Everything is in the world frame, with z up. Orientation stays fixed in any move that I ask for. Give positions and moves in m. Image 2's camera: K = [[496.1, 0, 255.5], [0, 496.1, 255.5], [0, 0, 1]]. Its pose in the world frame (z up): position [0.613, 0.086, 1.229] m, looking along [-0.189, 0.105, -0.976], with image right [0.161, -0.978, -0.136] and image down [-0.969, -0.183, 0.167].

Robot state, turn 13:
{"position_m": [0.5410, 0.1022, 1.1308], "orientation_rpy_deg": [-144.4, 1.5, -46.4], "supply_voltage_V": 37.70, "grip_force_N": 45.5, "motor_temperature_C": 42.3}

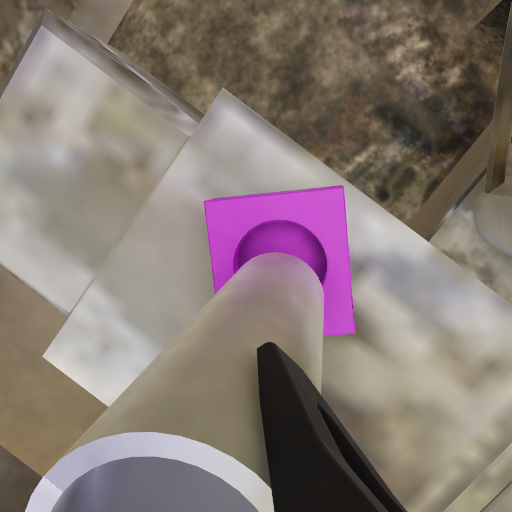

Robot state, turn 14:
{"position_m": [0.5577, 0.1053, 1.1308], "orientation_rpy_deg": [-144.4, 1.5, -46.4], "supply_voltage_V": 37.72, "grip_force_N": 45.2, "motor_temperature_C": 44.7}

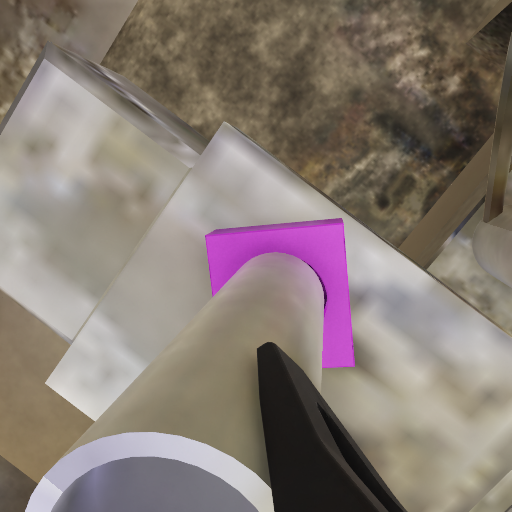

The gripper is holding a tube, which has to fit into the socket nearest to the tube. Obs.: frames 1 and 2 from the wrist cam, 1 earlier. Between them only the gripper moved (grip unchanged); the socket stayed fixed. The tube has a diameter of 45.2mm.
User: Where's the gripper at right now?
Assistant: [0.5577, 0.1053, 1.1308]
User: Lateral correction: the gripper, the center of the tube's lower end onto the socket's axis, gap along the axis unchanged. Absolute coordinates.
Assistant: [0.5551, 0.1038, 1.1308]
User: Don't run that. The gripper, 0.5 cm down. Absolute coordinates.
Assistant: [0.5577, 0.1053, 1.1258]
